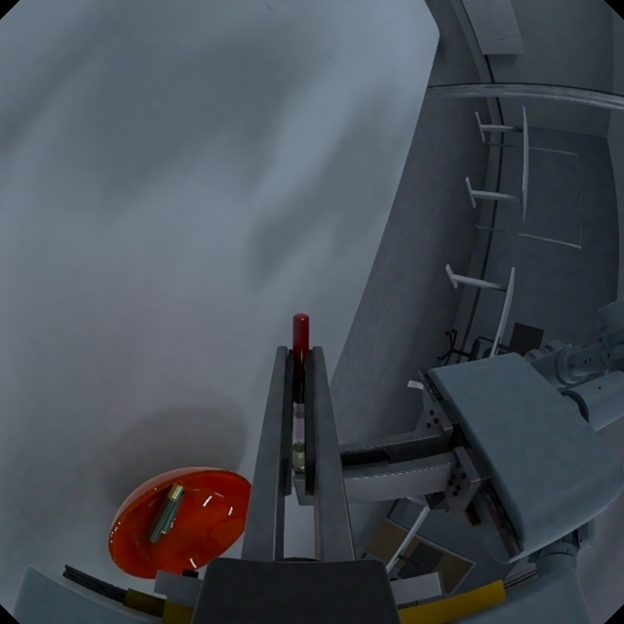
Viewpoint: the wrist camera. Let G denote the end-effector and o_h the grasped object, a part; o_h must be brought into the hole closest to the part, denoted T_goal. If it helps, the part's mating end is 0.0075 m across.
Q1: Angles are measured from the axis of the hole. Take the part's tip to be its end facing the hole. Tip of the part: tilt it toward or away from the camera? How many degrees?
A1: Toward, 2°

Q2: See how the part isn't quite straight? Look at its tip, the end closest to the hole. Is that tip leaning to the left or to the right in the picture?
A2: Left

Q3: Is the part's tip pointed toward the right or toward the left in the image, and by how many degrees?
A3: Toward the left, 5°

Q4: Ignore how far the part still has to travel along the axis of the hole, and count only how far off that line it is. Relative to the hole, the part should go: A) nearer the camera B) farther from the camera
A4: A

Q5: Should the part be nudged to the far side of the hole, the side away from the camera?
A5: No

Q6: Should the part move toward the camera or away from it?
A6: toward

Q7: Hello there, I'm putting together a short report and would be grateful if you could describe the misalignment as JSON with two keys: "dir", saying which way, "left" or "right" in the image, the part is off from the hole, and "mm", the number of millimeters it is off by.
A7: {"dir": "right", "mm": 1.1}

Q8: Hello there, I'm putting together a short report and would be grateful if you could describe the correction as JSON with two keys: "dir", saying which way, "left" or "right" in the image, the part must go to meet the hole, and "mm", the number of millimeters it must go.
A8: {"dir": "left", "mm": 1.1}
